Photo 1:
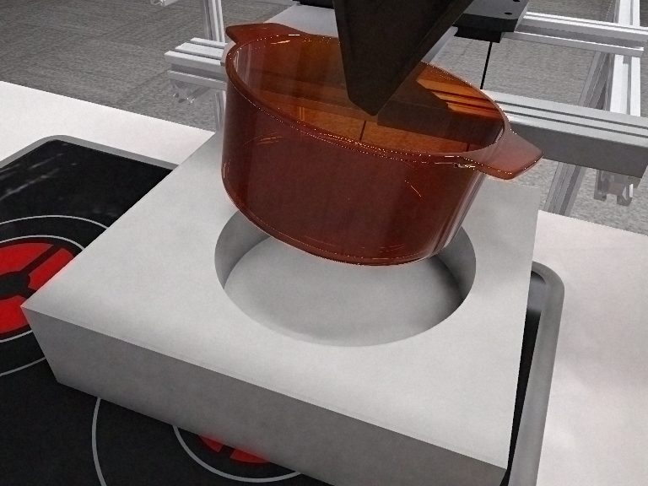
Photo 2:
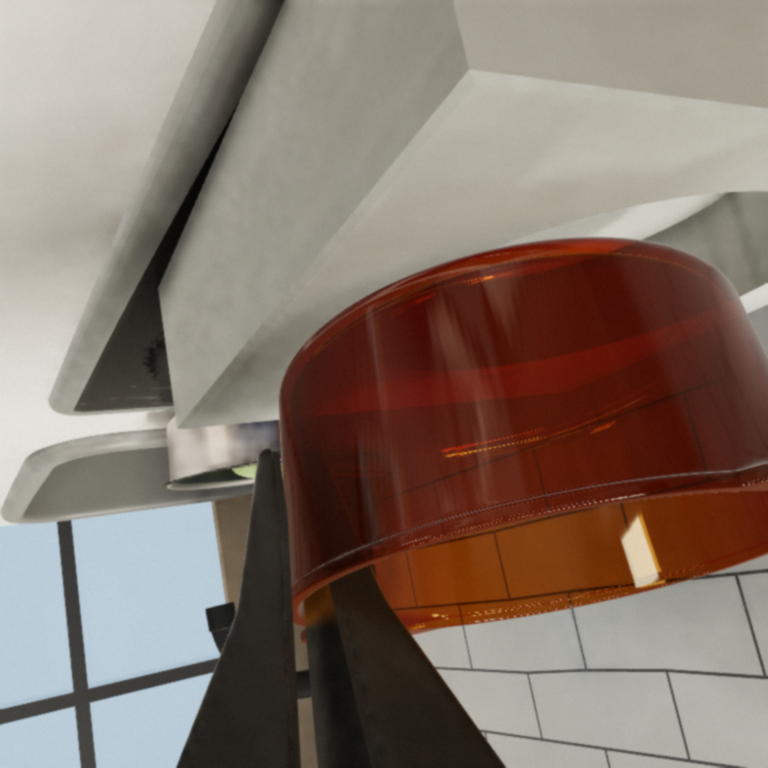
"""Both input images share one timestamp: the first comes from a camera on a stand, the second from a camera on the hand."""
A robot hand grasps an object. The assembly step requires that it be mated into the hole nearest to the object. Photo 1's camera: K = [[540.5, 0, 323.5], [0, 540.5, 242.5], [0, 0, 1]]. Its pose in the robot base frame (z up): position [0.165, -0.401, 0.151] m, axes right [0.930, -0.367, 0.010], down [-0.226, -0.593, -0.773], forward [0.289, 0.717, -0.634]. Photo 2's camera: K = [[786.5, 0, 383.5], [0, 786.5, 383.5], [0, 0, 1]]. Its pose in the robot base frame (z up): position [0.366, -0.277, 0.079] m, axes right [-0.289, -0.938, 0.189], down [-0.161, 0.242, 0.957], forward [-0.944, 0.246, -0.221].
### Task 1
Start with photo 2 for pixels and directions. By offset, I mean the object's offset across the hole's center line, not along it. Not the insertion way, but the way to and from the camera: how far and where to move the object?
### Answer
4.7 mm farther from the camera
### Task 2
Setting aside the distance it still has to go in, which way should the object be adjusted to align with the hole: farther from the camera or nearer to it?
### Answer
Farther
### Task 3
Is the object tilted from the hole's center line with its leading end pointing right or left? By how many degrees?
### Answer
left, 1°
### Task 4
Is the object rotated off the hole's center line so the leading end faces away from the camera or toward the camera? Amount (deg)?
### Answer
away, 12°
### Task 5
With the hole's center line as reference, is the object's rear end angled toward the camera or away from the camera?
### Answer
toward
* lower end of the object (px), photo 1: (340, 193)
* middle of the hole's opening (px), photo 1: (344, 246)
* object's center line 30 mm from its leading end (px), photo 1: (364, 111)
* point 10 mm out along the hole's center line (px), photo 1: (345, 221)
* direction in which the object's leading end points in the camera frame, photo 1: [-0.22, 0.79, 0.58]
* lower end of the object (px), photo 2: (500, 363)
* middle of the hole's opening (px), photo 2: (583, 302)
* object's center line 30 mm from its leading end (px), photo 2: (539, 525)
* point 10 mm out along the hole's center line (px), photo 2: (596, 354)
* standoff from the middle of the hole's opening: 8.5 mm
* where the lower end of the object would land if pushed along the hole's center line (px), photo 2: (490, 319)
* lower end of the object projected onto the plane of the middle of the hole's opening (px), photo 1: (340, 214)
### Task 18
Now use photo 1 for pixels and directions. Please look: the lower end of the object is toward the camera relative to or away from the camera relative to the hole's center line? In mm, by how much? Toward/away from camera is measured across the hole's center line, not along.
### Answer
away, 17.3 mm
